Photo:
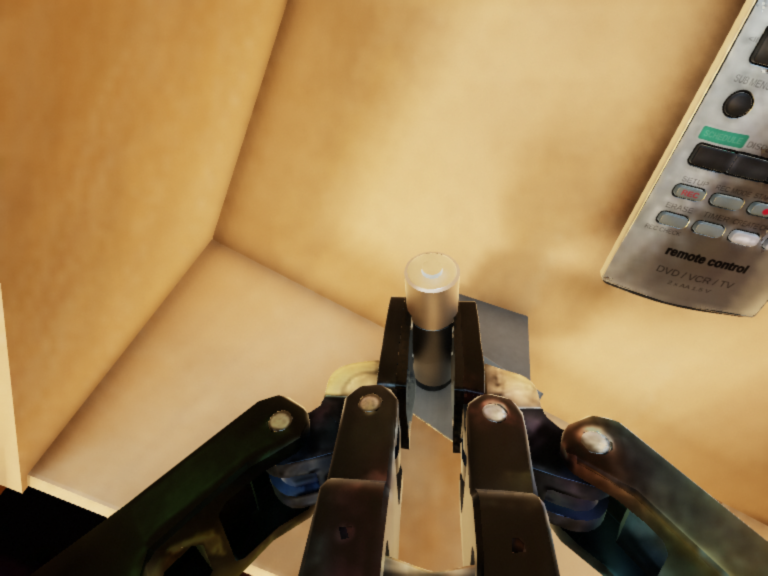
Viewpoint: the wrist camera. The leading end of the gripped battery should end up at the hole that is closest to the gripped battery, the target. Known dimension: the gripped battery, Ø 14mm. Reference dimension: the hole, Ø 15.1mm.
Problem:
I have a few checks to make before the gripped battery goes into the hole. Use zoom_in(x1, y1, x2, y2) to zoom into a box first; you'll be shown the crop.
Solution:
zoom_in(310, 250, 510, 450)
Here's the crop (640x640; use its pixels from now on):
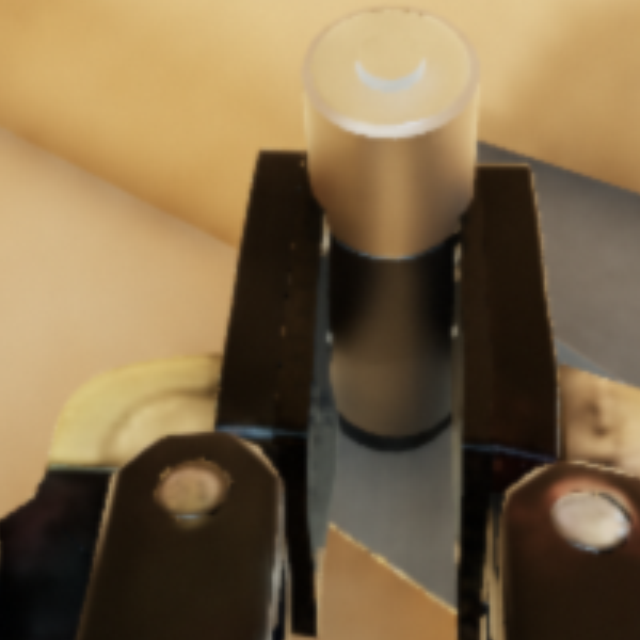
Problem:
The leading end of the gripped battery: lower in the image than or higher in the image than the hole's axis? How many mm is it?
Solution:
lower, 0.3 mm
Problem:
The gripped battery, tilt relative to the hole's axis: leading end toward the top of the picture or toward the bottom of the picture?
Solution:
down
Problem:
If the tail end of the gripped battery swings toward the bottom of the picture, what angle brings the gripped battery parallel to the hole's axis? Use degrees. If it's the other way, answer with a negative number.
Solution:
22.7
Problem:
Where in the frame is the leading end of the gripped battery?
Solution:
(394, 376)
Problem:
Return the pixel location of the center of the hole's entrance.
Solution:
(391, 378)
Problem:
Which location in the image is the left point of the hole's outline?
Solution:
(317, 379)
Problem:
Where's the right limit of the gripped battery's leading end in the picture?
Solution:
(463, 376)
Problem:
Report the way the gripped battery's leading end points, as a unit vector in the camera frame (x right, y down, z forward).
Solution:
[0.08, 0.64, 0.76]
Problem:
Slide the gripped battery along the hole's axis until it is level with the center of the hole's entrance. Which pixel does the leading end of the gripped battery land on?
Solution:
(394, 380)
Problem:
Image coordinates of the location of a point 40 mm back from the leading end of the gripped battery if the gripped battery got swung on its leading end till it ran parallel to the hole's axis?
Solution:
(387, 308)
